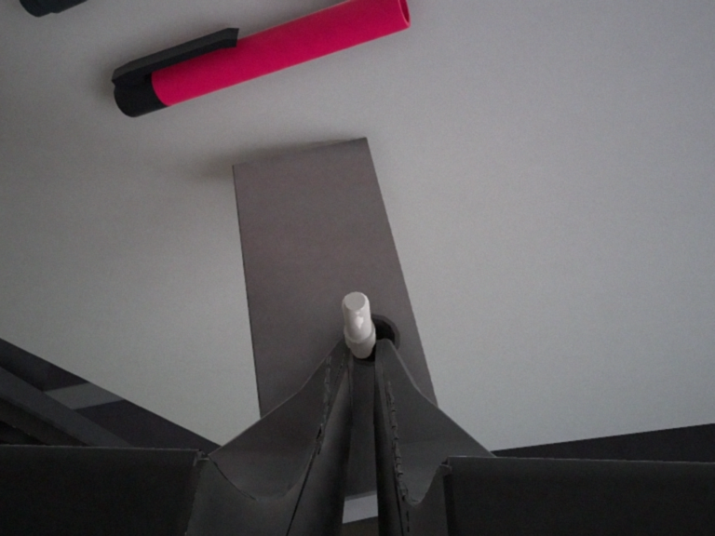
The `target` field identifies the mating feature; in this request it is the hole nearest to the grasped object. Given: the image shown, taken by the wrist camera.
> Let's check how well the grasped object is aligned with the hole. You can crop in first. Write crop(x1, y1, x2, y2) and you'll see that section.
crop(260, 240, 500, 480)
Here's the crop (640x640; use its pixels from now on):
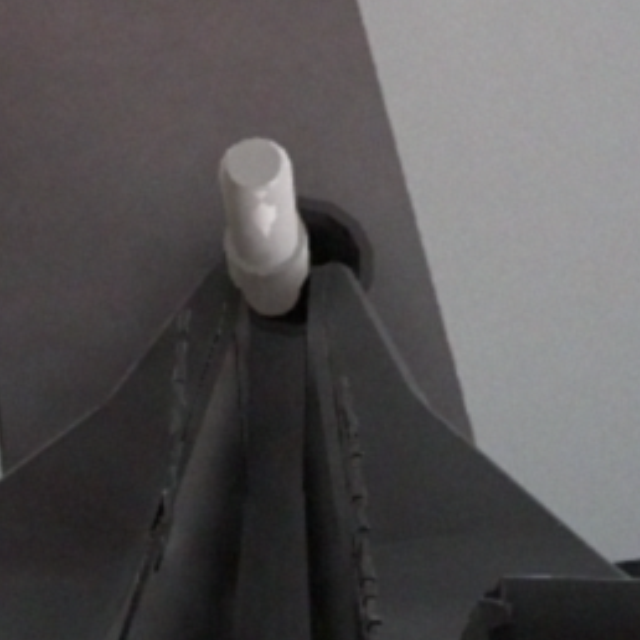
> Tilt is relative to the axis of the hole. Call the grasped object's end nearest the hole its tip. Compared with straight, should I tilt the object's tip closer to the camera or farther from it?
Closer to the camera.
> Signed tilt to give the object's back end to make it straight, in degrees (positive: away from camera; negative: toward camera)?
+2°
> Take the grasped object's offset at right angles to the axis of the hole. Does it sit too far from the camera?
No.
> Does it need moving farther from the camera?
Yes.
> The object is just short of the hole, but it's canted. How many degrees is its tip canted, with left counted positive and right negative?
+2°
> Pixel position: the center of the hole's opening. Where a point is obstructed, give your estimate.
(297, 265)
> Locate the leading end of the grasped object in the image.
(272, 291)
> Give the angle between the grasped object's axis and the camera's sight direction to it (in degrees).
25°
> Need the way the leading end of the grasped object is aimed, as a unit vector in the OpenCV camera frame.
[0.07, 0.52, 0.85]
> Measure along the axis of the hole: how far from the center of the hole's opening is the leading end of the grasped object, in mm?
13.0 mm
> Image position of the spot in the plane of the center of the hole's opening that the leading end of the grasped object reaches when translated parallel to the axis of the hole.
(286, 355)
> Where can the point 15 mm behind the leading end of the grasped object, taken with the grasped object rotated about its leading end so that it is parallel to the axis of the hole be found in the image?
(254, 203)
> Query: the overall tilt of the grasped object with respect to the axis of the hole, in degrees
2°
